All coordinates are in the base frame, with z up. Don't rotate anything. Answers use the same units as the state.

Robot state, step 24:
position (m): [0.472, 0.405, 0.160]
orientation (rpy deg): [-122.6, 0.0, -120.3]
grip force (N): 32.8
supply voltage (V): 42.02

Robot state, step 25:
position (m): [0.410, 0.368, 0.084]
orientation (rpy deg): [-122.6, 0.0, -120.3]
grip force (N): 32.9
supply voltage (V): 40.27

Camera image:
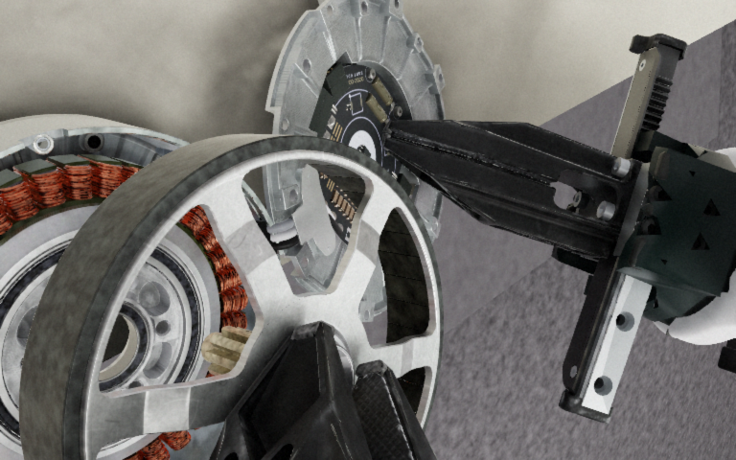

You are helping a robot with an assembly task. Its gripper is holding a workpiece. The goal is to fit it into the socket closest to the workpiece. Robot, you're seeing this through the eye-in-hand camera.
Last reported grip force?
32.9 N
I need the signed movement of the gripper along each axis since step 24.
[-0.062, -0.037, -0.076]
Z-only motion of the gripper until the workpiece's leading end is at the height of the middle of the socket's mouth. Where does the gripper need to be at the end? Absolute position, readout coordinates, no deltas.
[0.410, 0.368, 0.061]
